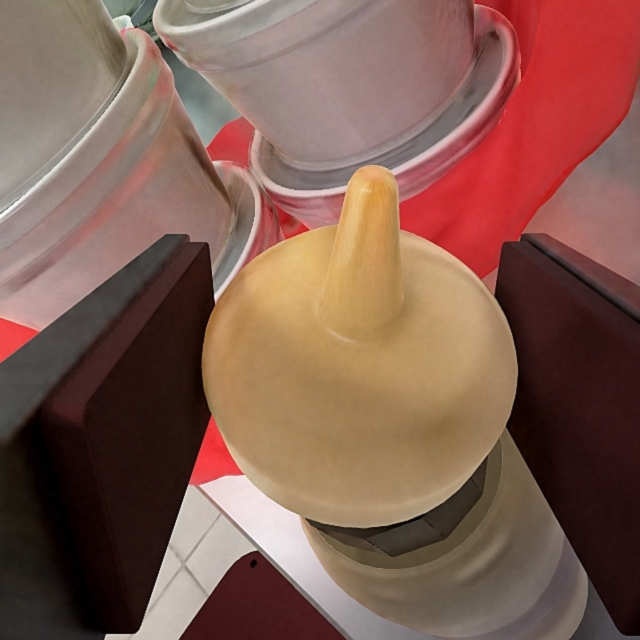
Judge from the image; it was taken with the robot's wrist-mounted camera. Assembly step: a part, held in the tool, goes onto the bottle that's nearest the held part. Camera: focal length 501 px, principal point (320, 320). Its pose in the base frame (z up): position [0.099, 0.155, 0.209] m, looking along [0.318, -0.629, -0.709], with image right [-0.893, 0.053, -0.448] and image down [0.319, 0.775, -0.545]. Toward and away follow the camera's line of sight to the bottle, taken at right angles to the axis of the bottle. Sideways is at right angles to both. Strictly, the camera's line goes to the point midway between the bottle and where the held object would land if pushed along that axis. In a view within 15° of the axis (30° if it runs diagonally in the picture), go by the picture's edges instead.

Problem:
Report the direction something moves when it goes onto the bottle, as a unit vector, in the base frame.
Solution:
[0.00, 0.00, -1.00]
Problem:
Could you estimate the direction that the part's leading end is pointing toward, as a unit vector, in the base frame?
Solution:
[0.43, -0.09, -0.90]
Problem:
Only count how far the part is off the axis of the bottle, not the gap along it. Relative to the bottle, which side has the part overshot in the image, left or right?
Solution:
Right
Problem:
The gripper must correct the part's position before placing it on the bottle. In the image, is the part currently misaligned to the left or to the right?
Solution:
To the right
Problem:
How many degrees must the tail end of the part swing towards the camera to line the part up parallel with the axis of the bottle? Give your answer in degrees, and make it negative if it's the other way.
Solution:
-18.8
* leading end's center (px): (353, 385)
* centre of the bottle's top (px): (364, 424)
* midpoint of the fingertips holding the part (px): (353, 315)
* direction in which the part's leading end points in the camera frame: [0.01, 0.55, 0.83]
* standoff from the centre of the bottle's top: 11 mm
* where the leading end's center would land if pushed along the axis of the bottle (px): (380, 414)
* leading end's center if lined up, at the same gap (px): (336, 396)
